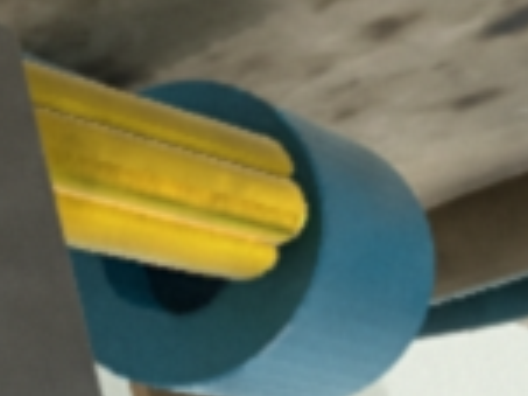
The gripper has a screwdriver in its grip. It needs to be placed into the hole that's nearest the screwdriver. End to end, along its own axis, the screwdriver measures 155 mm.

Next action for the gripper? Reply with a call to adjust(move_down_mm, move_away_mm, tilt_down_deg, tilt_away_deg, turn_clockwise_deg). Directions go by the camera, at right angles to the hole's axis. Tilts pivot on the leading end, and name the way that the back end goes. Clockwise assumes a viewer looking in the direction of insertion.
adjust(5.1, 9.1, -3, -6, 0)
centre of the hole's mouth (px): [169, 230]
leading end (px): [245, 209]
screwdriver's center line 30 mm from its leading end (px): [72, 163]
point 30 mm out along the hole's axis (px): [22, 184]
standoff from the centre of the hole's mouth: 2 mm
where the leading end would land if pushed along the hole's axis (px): [252, 211]
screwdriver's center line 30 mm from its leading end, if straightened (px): [100, 158]
